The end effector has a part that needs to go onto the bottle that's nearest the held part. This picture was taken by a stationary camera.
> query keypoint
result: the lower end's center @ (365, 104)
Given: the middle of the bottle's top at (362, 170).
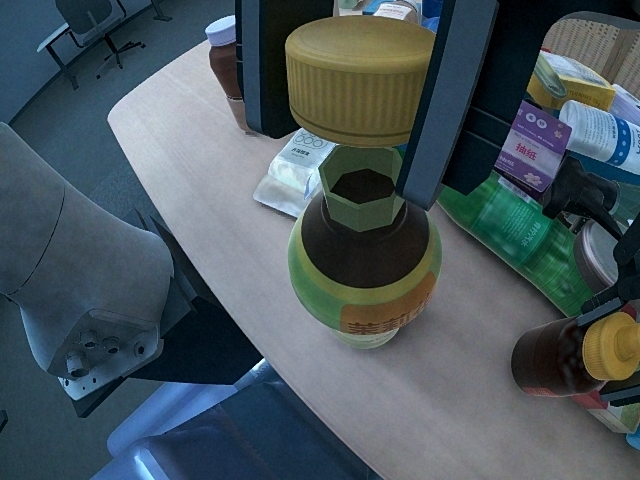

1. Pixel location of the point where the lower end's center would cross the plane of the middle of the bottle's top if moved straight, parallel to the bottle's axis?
(367, 178)
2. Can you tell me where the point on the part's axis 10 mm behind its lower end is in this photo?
(366, 62)
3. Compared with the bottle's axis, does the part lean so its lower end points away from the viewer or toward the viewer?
toward
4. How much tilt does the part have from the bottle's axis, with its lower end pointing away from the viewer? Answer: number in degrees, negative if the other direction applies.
-6
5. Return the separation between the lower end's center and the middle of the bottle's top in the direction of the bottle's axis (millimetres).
26.5
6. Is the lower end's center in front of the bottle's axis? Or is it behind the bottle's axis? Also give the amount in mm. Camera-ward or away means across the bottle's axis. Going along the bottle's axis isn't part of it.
3.0 mm in front
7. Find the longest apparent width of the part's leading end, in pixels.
148
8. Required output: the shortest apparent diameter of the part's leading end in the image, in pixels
78
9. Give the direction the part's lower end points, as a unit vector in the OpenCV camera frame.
[0.07, 0.54, 0.84]
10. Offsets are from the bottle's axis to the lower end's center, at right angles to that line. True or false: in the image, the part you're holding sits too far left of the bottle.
False
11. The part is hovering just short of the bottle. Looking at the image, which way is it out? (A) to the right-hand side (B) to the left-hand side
A
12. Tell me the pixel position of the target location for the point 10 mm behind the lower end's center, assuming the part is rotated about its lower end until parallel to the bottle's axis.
(363, 65)
